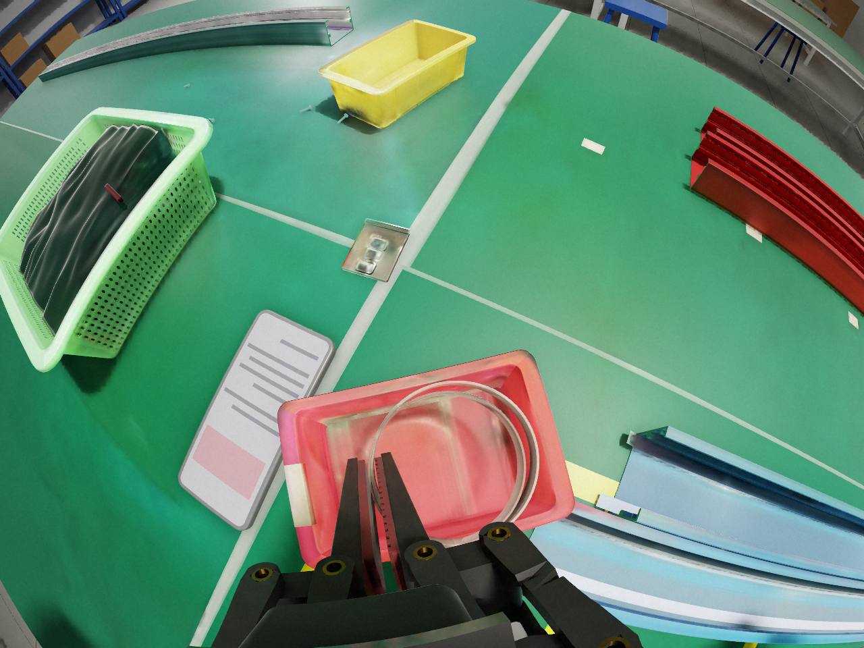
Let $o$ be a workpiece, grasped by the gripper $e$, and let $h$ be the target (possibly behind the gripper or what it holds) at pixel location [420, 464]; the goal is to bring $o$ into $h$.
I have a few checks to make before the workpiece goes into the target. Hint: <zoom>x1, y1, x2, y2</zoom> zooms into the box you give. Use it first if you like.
<zoom>220, 128, 740, 648</zoom>
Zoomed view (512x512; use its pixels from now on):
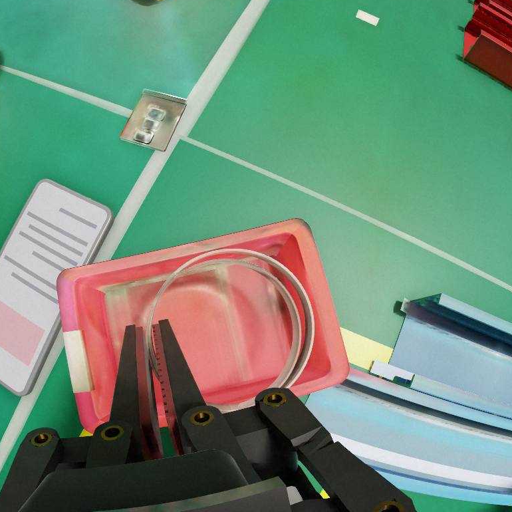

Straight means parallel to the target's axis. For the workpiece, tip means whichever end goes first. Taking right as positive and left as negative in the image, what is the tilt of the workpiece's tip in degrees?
-9°

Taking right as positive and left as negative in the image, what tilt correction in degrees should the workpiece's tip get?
9°

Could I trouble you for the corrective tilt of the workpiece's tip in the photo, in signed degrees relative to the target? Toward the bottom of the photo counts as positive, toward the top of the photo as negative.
+6°

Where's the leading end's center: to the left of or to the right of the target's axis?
right

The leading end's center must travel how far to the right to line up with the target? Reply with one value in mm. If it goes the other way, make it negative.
-14.7

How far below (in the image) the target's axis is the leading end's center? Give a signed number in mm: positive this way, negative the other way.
+1.4

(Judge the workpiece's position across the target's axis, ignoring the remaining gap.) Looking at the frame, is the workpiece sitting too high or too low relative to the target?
Too low

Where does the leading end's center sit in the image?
(224,333)

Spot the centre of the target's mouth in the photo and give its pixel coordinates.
(196,331)

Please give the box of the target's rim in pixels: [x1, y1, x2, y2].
[70, 229, 333, 423]

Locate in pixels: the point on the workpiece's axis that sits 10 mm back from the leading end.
(228,336)

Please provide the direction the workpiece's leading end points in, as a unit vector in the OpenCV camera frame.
[-0.12, 0.26, 0.96]

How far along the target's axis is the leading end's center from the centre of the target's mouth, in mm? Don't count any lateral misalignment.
Unclear from nearly end-on: probably 4 to 25 mm. A look from the side would help.

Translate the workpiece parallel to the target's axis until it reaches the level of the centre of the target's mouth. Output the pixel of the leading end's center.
(224,333)

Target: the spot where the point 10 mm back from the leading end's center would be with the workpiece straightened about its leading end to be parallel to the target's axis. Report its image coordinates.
(224,333)
